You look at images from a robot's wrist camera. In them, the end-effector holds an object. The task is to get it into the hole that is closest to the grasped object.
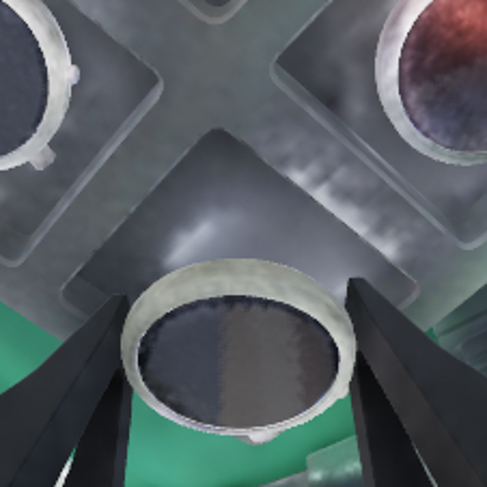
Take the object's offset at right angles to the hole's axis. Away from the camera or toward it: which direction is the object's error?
Toward the camera.
